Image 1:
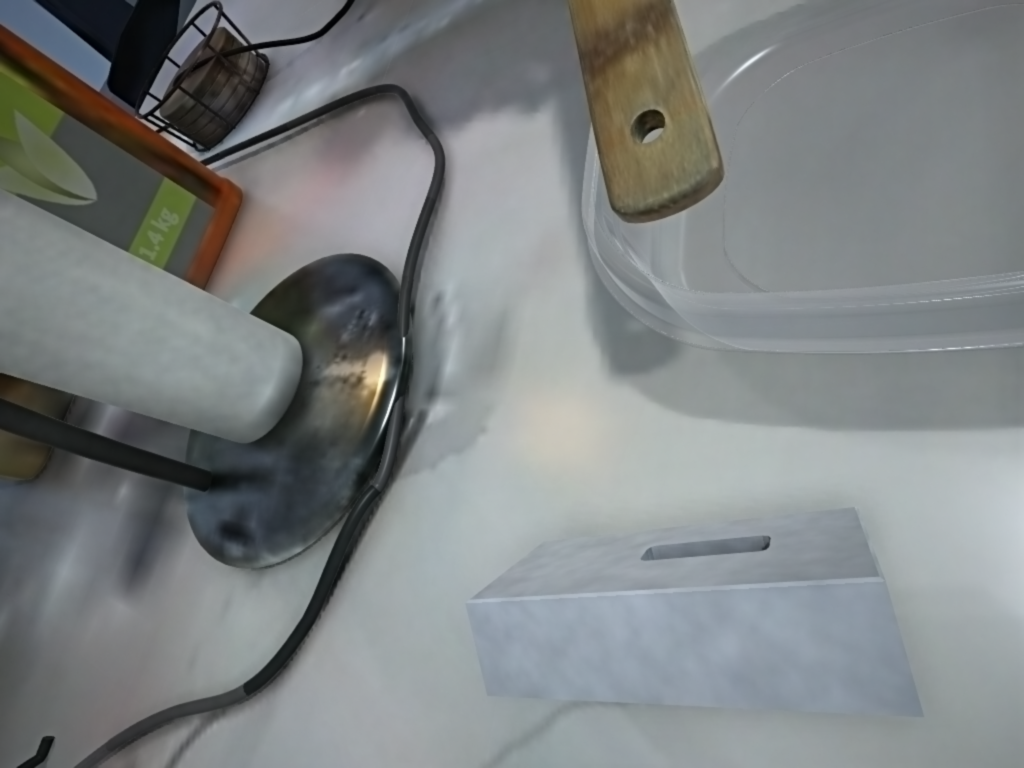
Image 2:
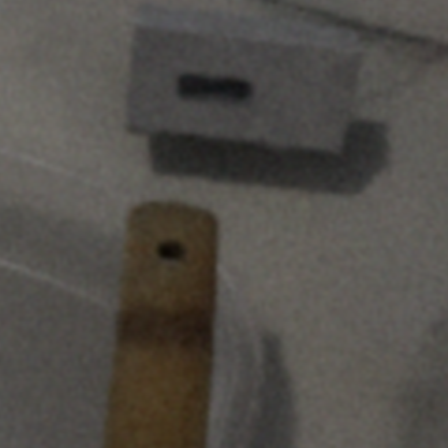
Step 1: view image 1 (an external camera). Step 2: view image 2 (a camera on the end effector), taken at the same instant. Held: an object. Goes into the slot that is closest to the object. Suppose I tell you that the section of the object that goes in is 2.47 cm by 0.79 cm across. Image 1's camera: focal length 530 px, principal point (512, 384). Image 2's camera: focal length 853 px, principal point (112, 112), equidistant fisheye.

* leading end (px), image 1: (671, 210)
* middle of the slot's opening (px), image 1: (703, 548)
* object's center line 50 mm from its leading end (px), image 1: (626, 28)
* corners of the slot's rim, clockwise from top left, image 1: (649, 546), (771, 534), (768, 550), (638, 561)
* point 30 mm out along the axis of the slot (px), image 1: (667, 413)
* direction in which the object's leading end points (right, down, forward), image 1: [0.15, 0.96, -0.25]
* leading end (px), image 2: (173, 209)
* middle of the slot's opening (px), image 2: (215, 90)
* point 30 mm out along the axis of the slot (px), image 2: (215, 131)
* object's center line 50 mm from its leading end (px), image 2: (161, 357)
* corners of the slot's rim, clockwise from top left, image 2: (179, 73), (254, 82), (250, 107), (176, 98)
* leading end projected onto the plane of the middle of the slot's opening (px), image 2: (182, 93)
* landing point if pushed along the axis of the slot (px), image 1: (760, 538)

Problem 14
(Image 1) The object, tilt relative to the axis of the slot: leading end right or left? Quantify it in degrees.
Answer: left, 2°

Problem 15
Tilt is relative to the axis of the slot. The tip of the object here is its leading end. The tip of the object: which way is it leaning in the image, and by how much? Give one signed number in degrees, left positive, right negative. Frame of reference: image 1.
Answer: 2°

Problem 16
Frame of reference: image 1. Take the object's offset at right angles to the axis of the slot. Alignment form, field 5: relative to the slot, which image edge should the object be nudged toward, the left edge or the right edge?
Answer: Left edge

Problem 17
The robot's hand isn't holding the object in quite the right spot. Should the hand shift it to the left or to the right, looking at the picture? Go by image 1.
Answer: It should shift it to the left.

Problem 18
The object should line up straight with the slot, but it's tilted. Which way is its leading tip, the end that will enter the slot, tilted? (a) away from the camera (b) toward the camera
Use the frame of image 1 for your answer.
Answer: b

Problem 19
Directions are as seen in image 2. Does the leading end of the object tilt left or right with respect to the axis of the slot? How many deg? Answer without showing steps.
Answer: 0°
